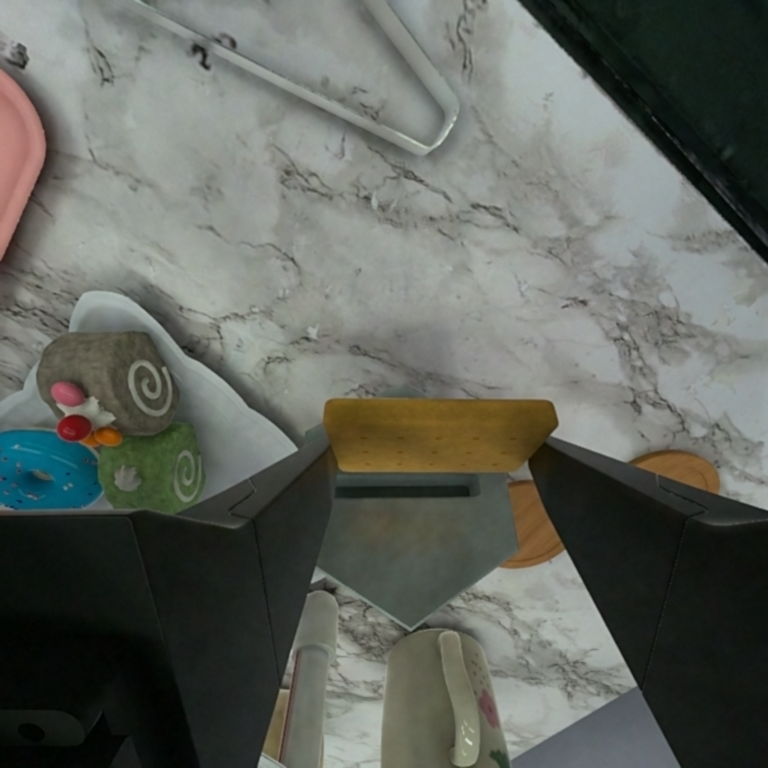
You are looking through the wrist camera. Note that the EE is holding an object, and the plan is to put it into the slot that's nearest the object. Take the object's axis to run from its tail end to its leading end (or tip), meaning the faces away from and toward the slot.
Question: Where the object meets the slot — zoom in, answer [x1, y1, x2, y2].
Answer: [290, 290, 650, 650]
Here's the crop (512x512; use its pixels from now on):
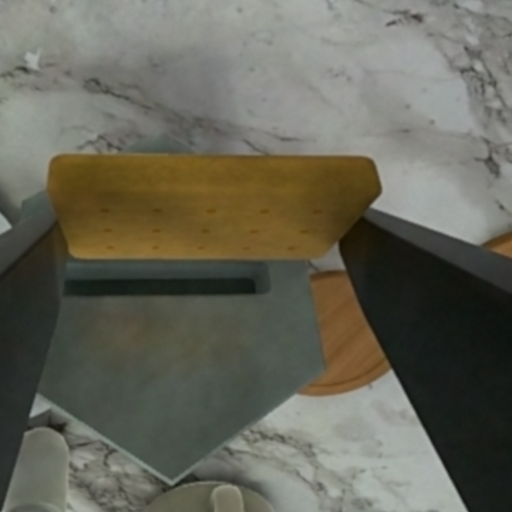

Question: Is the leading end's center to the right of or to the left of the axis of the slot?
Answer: Right

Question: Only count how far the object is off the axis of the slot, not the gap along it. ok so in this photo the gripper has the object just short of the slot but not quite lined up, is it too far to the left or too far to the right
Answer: too far to the right

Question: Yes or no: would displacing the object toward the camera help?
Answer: Yes

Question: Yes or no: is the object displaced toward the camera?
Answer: No

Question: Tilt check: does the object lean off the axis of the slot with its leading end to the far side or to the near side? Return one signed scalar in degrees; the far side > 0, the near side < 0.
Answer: -1

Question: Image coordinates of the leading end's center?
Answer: (196, 245)

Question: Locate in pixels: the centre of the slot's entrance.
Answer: (162, 278)

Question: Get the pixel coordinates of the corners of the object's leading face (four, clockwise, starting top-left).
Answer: (74, 229), (315, 230), (321, 261), (72, 260)

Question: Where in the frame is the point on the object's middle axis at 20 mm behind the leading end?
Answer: (207, 209)

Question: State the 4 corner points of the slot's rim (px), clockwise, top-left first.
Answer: (55, 263), (267, 261), (272, 294), (53, 297)

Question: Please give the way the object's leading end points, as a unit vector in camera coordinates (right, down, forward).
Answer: [-0.01, 0.53, 0.85]

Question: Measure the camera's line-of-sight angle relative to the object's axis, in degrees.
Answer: 21

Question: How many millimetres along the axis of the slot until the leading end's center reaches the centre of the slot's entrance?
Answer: 27 mm

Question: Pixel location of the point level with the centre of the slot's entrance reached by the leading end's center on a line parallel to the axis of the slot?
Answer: (183, 277)
